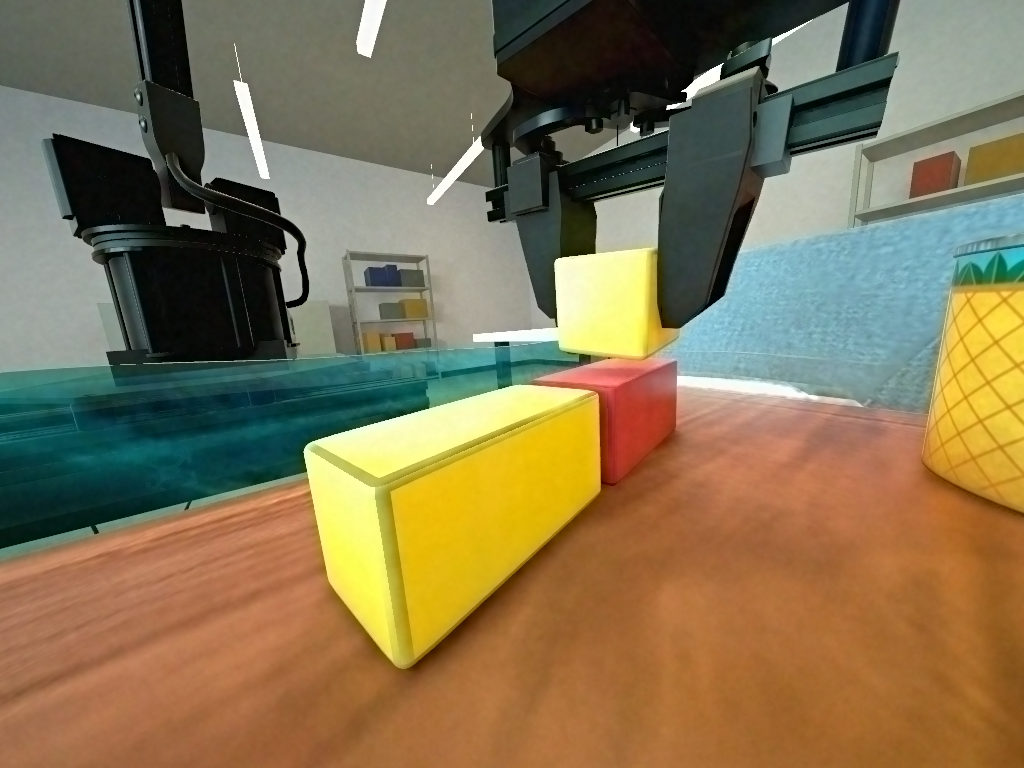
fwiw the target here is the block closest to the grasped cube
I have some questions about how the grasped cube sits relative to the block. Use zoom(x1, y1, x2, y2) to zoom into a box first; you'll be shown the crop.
zoom(400, 120, 760, 480)
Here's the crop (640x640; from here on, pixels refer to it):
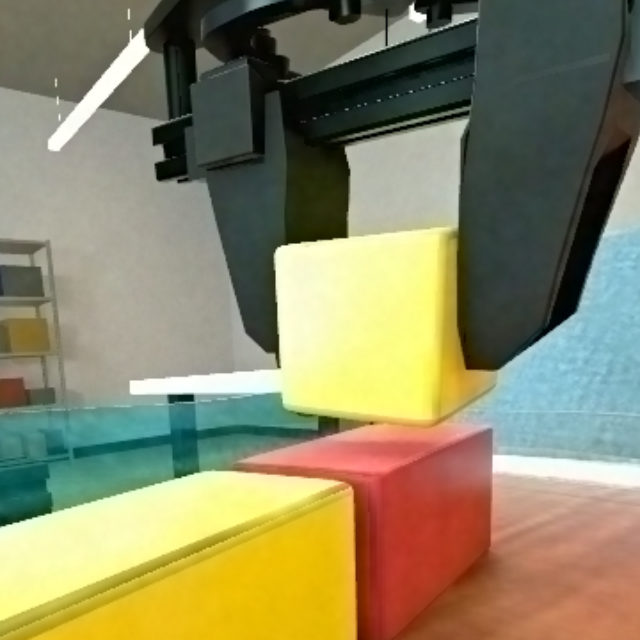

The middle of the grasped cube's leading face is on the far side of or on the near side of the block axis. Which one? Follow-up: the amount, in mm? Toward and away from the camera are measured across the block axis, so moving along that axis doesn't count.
Can't tell exactly from this view: probably between 13.0 mm to the near side and 2.0 mm to the near side. I'd look again from closer, or from another side.

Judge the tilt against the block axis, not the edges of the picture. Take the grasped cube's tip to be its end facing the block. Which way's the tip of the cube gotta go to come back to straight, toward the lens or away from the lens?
Toward

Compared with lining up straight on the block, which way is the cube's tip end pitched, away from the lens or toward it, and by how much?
Away from the lens, 10.4°

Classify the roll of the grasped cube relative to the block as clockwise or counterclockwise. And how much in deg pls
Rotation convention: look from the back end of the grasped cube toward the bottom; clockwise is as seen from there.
3.0° clockwise

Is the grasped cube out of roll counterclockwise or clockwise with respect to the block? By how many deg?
3.0° clockwise

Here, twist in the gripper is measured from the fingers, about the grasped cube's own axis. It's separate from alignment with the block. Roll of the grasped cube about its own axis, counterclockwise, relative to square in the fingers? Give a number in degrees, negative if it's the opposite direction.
-1.3

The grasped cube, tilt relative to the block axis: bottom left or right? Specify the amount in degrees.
1.4° left

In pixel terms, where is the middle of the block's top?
(375, 441)

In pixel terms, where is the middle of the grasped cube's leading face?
(388, 401)

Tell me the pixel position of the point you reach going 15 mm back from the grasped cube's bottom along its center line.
(390, 319)

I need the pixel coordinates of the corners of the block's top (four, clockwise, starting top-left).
(225, 462), (373, 422), (496, 424), (379, 473)

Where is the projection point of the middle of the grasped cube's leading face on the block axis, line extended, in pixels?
(375, 399)

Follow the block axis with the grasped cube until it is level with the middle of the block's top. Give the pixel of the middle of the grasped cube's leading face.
(389, 446)
